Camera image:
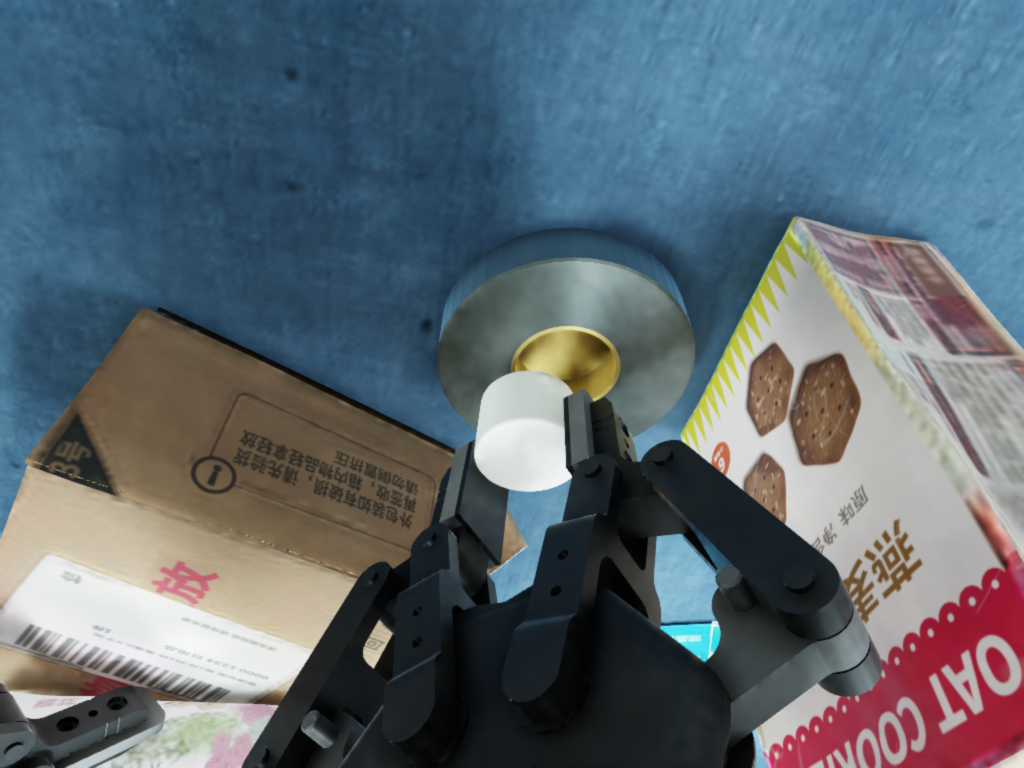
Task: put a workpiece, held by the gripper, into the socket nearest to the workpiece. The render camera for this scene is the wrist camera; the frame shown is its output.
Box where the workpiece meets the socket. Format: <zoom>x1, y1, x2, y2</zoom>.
<zoom>370, 240, 660, 530</zoom>
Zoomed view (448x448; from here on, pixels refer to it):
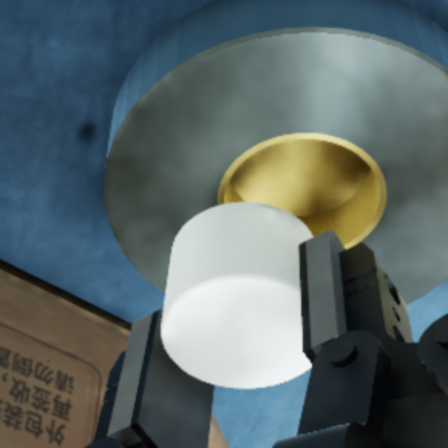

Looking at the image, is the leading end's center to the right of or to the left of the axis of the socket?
left

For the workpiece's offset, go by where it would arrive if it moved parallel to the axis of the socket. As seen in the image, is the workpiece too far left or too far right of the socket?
Too far left

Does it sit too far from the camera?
Yes.

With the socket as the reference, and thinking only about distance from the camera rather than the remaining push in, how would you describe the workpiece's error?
Further from the camera than the target

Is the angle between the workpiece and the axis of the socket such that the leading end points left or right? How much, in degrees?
0 deg

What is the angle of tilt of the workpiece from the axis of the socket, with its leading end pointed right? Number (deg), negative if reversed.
0
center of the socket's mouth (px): (301, 200)
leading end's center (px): (244, 254)
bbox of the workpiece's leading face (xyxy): [171, 199, 316, 303]
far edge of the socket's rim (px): (303, 256)
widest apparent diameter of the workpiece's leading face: 145 px
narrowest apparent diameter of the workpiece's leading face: 103 px
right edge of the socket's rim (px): (379, 196)
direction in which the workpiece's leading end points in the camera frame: [0.00, -0.68, 0.74]
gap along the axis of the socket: 14 mm
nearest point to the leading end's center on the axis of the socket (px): (305, 243)
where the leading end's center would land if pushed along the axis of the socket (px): (243, 211)
